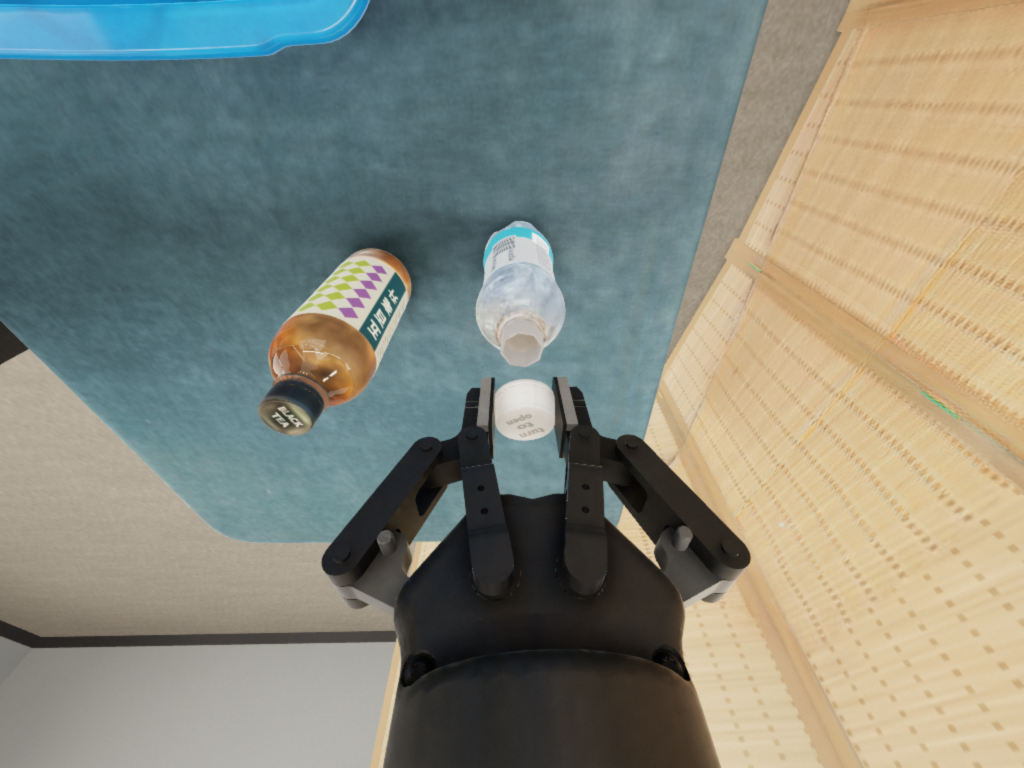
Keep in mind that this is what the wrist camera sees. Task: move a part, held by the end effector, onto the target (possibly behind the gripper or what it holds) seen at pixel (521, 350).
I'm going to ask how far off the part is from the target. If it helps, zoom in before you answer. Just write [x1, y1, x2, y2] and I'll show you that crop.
[420, 310, 580, 470]
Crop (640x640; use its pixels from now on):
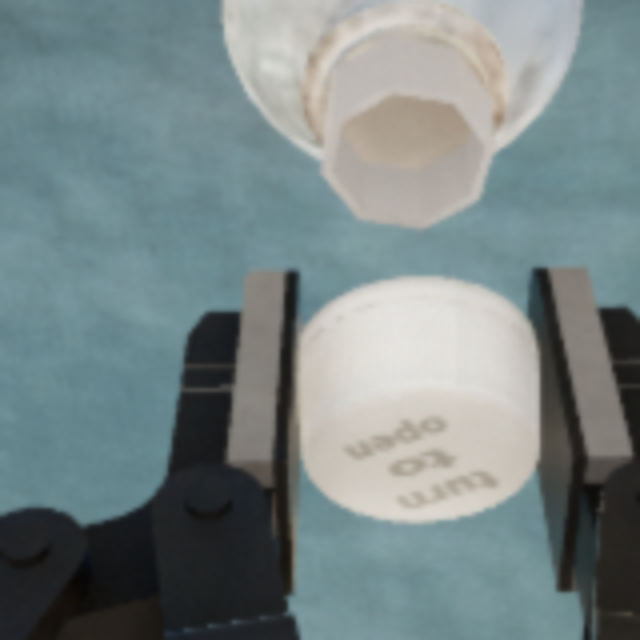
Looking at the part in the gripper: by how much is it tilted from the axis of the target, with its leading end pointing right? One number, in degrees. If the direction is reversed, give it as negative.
-0.3
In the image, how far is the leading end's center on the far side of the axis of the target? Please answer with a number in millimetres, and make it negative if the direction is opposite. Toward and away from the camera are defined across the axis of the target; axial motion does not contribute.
5.6
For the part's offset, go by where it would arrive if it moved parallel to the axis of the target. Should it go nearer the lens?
Yes
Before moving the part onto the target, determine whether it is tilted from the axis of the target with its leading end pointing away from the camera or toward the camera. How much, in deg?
toward, 10.7 degrees
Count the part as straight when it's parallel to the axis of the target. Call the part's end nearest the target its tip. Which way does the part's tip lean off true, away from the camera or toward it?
Toward
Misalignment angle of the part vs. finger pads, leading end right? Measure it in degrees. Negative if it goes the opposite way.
-0.1
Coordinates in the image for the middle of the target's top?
[407, 161]
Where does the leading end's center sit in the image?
[416, 354]
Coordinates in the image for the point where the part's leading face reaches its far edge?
[419, 424]
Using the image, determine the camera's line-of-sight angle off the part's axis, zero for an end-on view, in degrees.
52.0 degrees
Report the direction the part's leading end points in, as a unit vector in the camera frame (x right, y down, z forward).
[-0.02, -0.76, 0.65]
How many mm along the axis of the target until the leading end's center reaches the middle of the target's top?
36.4 mm
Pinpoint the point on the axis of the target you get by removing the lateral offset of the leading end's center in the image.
[413, 321]
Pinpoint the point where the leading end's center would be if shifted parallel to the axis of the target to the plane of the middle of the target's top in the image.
[409, 192]
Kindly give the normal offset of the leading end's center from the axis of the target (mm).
5.6 mm
